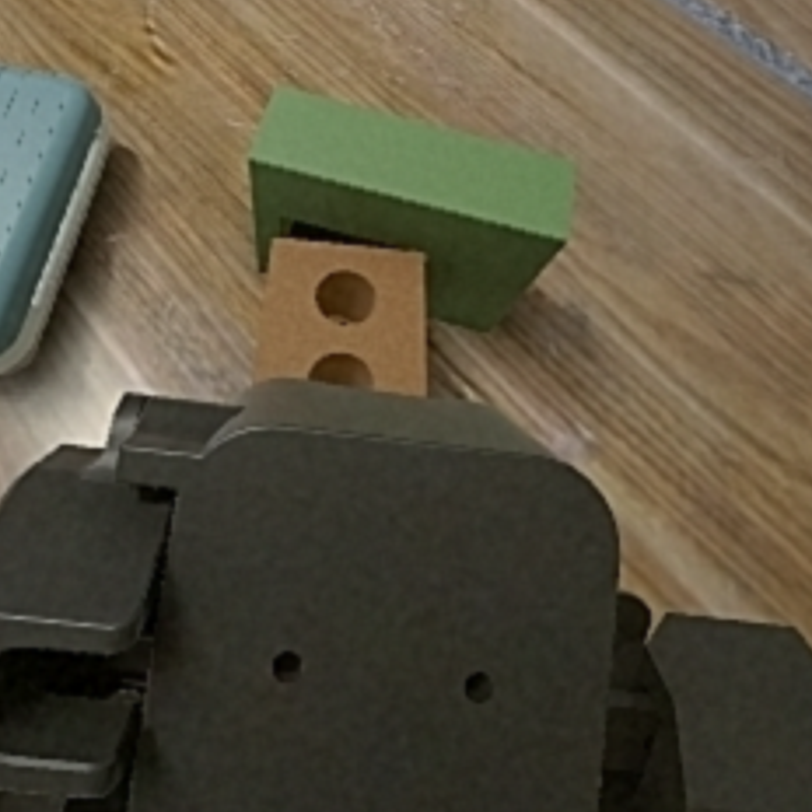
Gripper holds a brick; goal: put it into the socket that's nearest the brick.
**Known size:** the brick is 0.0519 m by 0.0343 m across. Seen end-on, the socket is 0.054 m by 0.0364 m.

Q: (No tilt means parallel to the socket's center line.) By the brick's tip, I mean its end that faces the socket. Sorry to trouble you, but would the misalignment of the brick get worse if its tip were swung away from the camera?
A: Yes
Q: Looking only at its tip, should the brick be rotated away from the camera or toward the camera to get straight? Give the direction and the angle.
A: Toward the camera, 7°
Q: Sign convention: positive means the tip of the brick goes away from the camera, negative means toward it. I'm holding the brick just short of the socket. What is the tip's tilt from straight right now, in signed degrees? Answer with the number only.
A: 7
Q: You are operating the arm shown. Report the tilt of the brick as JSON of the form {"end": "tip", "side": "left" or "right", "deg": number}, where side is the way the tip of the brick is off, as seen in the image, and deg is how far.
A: {"end": "tip", "side": "left", "deg": 10}
